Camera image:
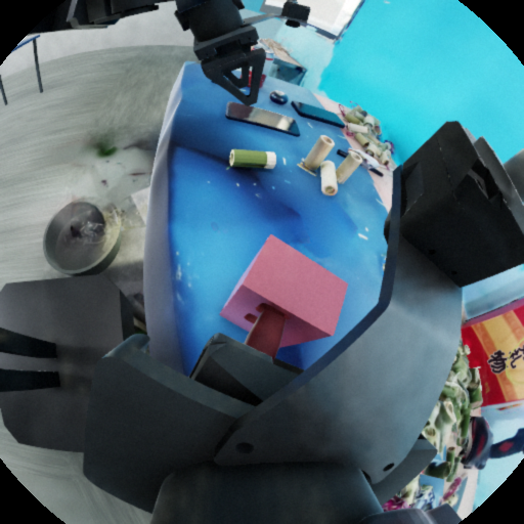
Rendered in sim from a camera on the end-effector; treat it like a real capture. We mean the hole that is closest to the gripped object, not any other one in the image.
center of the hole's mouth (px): (271, 313)
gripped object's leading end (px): (272, 316)
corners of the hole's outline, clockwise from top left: (253, 309), (263, 301), (291, 317), (279, 323)
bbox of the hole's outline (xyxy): [253, 301, 291, 323]
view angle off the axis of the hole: 69 degrees
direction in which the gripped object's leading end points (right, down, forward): [0.37, -0.77, 0.53]
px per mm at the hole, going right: 1.4
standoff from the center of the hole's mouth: 3.0 mm
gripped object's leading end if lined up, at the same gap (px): (270, 317)
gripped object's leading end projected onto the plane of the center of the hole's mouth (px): (274, 313)
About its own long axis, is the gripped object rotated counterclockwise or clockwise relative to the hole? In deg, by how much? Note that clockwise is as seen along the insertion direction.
counterclockwise, 4 degrees
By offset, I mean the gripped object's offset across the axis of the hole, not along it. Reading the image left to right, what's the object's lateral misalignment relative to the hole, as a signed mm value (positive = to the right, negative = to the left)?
+1.7 mm
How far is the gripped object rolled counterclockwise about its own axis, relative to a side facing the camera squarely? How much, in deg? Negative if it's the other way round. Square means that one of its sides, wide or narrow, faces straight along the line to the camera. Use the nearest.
-12
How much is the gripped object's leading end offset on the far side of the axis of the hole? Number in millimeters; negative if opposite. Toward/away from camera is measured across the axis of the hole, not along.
-2.6
